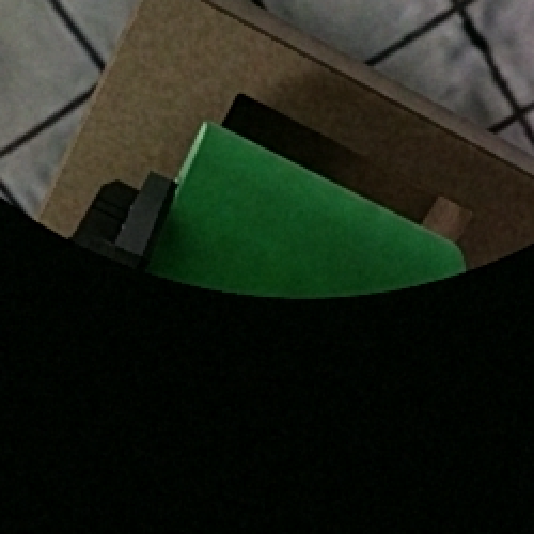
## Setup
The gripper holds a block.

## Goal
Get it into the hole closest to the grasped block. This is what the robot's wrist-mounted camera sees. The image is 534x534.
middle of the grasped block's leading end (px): (264, 292)
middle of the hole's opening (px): (294, 265)
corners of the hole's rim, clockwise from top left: (238, 91), (474, 213), (343, 415), (120, 314)
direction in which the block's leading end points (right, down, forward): [-0.12, -0.11, 0.99]
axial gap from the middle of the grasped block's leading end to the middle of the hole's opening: 12.8 mm
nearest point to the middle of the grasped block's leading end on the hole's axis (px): (297, 286)
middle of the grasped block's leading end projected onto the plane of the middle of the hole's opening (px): (264, 270)
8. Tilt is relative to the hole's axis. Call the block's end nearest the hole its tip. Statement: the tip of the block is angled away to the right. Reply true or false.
false
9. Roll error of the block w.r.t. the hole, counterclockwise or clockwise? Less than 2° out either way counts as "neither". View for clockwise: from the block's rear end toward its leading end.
neither
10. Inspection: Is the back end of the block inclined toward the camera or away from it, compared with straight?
The back end is inclined 12° toward the camera.
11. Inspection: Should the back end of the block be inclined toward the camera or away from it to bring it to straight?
The back end should be inclined 12° away from the camera.
